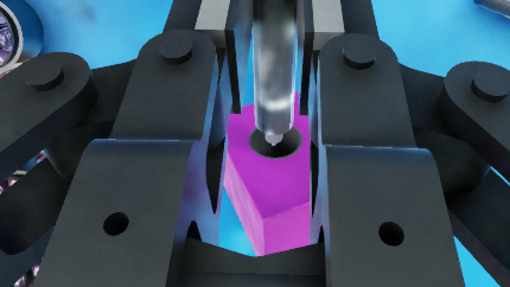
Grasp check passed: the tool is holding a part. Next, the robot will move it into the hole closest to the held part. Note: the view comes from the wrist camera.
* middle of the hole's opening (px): (275, 139)
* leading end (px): (273, 145)
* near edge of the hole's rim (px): (275, 157)
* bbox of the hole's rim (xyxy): [250, 122, 300, 157]
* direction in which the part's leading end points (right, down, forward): [0.00, 0.78, 0.63]
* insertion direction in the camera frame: [0.01, 0.79, 0.61]
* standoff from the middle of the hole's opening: 0.005 m
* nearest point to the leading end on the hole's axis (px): (275, 128)
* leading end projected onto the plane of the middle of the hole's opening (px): (273, 156)
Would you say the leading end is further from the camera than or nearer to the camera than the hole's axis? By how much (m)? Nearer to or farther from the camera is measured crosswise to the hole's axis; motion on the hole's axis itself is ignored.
nearer, 0.008 m
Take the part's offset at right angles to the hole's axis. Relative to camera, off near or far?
Near
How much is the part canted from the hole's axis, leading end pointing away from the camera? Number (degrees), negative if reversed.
1
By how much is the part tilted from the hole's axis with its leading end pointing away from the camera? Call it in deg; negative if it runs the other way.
1
